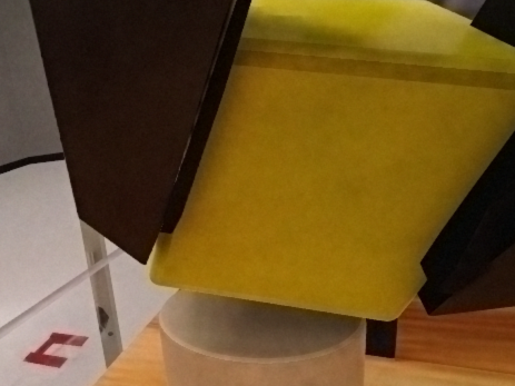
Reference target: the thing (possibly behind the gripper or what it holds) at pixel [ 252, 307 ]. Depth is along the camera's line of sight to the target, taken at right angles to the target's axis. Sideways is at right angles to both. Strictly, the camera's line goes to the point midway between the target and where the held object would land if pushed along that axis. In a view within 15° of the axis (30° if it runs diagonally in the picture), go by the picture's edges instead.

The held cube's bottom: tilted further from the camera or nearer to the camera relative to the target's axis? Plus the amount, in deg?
further, 17 degrees
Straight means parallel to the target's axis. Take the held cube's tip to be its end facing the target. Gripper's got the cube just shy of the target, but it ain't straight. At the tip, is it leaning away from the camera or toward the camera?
Away
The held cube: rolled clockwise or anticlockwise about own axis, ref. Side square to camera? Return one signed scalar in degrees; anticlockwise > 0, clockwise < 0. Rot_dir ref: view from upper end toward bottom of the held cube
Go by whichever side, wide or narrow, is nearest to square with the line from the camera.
19
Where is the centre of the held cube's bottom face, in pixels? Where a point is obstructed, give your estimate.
(250, 235)
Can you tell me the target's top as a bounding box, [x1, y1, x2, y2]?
[157, 270, 365, 359]
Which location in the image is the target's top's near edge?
(255, 360)
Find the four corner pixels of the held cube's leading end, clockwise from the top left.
(153, 173), (327, 195), (396, 328), (147, 289)
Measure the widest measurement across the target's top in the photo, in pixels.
208 px
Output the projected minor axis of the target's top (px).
88 px
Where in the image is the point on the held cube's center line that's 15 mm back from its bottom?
(289, 139)
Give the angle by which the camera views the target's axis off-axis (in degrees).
63 degrees
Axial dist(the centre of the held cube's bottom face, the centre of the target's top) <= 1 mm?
no
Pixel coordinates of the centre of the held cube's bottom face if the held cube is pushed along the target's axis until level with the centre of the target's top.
(254, 305)
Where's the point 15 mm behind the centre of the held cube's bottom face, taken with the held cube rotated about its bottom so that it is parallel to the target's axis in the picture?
(244, 131)
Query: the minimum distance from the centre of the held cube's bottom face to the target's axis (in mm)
0.6 mm
